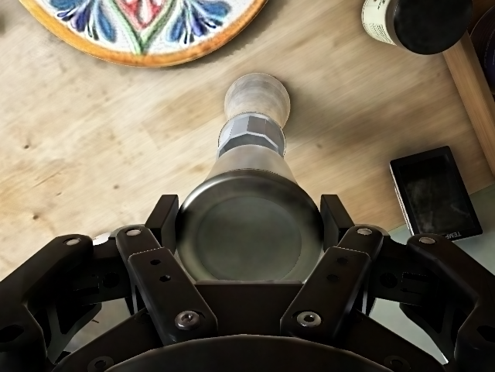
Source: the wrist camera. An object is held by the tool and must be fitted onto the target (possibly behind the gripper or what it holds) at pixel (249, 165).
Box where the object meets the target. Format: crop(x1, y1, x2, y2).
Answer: crop(150, 100, 320, 270)
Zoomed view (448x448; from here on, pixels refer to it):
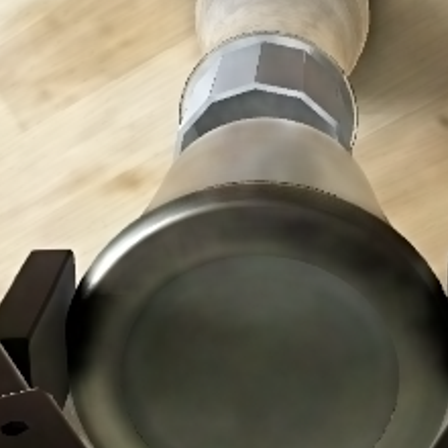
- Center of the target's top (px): [261, 172]
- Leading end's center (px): [265, 223]
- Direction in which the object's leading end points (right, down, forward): [0.02, -0.40, 0.91]
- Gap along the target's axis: 21 mm
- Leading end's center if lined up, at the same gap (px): [256, 206]
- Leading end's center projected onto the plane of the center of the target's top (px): [269, 188]
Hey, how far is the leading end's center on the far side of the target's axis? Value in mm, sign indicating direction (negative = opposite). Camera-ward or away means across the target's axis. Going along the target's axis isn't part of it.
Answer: 4
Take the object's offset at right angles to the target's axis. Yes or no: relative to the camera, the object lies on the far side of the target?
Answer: Yes
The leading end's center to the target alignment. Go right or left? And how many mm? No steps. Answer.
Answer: Left, 2 mm
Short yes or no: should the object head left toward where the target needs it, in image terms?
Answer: Yes
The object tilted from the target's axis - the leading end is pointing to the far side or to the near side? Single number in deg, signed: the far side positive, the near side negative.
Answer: -1
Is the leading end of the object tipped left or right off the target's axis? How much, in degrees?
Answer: Left, 2 degrees
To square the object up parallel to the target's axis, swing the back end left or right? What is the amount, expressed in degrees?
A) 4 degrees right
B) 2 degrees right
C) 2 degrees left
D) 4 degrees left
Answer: C
